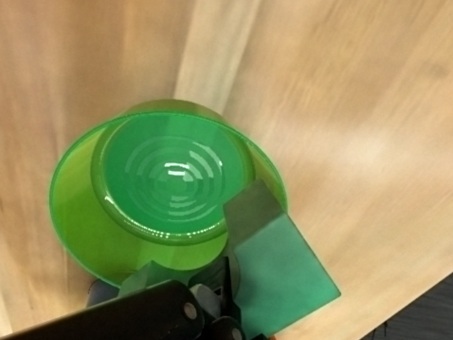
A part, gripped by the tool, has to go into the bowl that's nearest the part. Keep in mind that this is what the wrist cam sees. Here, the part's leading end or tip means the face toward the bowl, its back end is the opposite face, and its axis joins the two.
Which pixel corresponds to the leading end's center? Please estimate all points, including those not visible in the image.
(213, 263)
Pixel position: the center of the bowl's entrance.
(174, 231)
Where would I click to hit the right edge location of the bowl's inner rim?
(283, 229)
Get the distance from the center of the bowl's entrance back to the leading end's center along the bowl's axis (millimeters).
32 mm
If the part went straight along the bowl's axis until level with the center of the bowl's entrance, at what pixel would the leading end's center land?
(209, 216)
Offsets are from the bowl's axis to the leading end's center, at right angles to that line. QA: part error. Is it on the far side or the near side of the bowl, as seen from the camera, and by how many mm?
Near side, 10 mm
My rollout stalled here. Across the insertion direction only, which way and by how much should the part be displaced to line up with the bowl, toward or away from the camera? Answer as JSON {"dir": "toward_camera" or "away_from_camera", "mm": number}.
{"dir": "away_from_camera", "mm": 10}
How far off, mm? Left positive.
-18 mm
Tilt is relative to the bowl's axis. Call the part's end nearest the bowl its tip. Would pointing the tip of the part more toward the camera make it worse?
No
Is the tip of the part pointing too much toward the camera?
No
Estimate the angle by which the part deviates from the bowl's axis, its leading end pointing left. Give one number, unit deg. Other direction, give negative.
-1
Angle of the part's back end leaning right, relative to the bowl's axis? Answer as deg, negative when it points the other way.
-1
